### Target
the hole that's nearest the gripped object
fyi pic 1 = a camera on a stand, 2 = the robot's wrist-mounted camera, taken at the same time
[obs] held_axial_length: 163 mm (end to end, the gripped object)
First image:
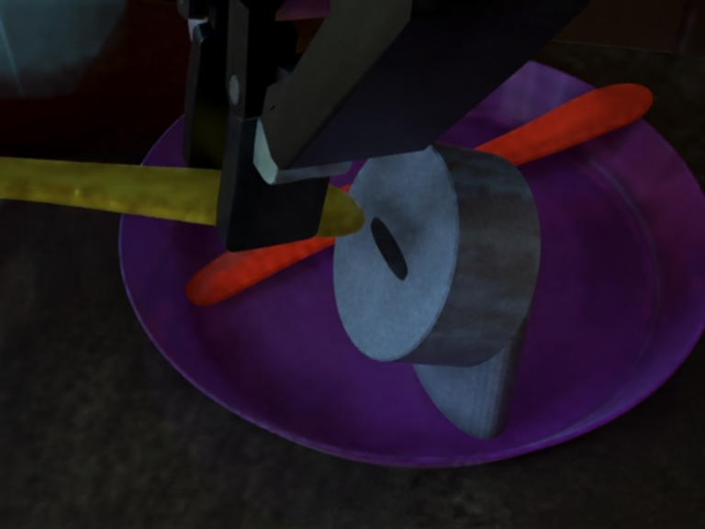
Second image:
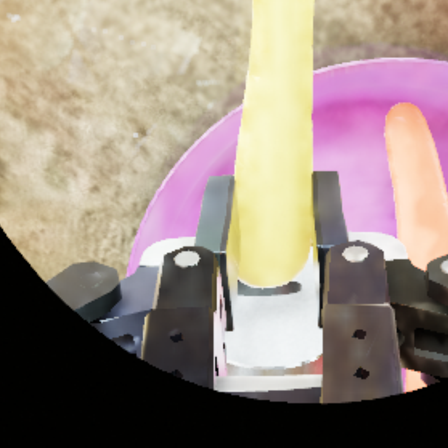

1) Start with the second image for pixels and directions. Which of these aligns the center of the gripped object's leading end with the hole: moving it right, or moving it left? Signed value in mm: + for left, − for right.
1.3

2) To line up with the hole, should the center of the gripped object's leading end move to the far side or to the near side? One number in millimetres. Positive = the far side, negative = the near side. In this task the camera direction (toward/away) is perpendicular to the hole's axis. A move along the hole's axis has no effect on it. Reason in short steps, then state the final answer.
The second image: leading end at [268, 285], hole at [263, 287]
The first image: leading end at [360, 210], hole at [388, 247]
Let g be the gap along the axis, d the offset away from the second image's camera, and s the offset to the right in the second image
s ≈ 1.3 mm
In the second image it looks 0.7 mm out along the axis: 0.63 g + 0.77 d = 0.7
In the first image it looks -8.0 mm across the axis (down is positive): 0.72 d - 0.7 s = -8.0
Solving: g = 13.1 mm, d = -9.8 mm
Final answer: 9.8

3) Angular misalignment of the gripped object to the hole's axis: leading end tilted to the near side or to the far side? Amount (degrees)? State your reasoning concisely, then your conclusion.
If it were straight, the gripped object would be seen about 40° from end-on
It's seen about 42° from end-on
Its back end leans 42 - 40 = 2° to the far side, so its leading end points to the near side
Final answer: Near side, 2°

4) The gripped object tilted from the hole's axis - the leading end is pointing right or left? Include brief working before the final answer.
Leading end at [268, 285]
50 mm back along its center line: [269, 144]
If it were straight, that would be at [284, 150]
The difference has a component of 15.5 px left
At about 4.25 px/mm, that's 15.5 / 4.25 = 3.6 mm
Its back end leans asin(3.6 / 50) = 4° that way, so its leading end points right
Final answer: Right
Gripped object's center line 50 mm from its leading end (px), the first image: [163, 196]
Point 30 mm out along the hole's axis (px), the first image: [283, 232]
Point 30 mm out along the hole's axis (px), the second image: [271, 218]
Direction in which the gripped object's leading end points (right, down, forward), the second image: [0.02, 0.74, 0.67]
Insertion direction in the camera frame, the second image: [-0.05, 0.70, 0.71]
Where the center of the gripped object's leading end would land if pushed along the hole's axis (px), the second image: [264, 314]
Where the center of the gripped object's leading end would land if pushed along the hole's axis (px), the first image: [405, 217]

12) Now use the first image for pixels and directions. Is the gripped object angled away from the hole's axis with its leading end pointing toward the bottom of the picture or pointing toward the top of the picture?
Up

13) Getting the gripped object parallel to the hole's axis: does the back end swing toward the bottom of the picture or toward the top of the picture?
Up
